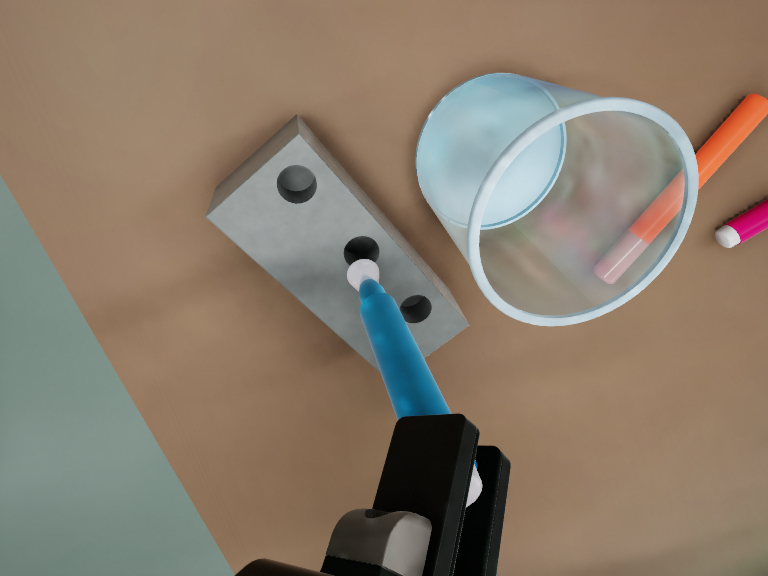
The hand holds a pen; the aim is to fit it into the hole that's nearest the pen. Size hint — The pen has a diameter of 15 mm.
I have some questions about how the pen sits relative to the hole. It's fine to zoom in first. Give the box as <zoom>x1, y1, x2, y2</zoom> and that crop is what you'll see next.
<zoom>300, 200, 460, 360</zoom>
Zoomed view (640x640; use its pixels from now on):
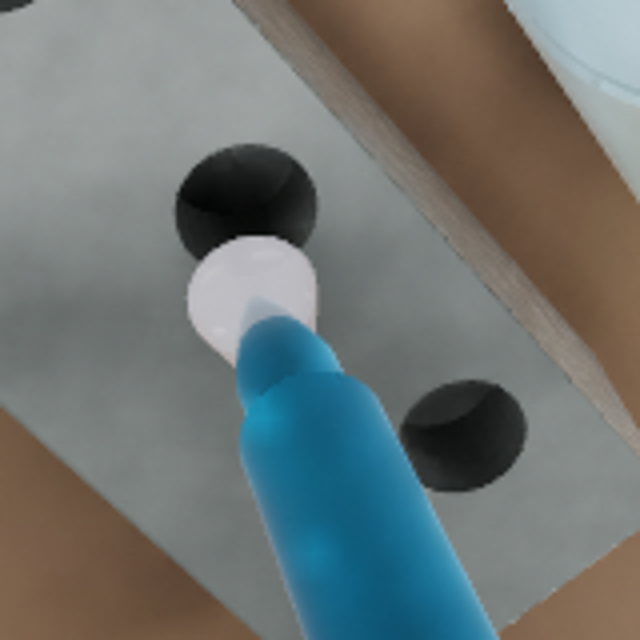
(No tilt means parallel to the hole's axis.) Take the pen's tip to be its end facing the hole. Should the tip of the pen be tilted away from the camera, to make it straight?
No
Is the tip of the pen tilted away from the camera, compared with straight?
Yes
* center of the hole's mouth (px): (246, 210)
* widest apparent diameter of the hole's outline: 145 px
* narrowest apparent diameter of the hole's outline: 129 px
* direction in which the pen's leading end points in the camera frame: [-0.22, -0.45, 0.87]
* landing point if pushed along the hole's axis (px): (237, 246)
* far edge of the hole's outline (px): (264, 271)
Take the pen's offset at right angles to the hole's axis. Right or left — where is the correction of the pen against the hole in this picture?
Right
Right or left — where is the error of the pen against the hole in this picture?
Left
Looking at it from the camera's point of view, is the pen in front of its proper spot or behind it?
behind
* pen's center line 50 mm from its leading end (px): (346, 516)
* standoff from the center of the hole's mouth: 11 mm
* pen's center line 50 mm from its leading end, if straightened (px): (322, 536)
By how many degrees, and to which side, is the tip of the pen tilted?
3° to the left
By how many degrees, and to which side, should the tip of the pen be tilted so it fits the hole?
3° to the right
